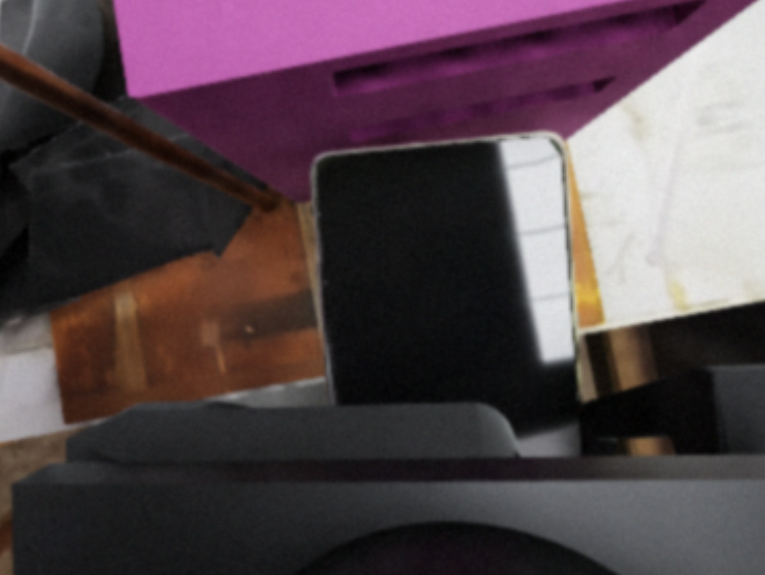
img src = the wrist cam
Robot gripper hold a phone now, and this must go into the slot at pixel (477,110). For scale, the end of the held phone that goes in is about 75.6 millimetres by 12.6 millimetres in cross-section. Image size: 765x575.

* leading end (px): [431, 142]
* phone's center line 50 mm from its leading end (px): [443, 307]
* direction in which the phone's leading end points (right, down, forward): [-0.08, -1.00, -0.03]
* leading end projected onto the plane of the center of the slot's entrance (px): [427, 125]
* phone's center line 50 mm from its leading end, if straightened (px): [464, 307]
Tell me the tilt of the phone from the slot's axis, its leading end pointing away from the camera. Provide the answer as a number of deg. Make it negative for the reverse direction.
-5
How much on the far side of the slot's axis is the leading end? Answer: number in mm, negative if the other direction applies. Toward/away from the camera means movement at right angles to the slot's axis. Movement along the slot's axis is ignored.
1.9
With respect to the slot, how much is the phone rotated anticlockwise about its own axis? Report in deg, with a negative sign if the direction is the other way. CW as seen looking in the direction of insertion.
7
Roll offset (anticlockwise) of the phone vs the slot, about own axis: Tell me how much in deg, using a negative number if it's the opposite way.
7
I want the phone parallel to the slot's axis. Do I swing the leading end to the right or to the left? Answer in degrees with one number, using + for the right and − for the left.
-7
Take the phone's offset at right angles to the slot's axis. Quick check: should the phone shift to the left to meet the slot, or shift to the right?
It should shift to the right.
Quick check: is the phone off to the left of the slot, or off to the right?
It's off to the left.
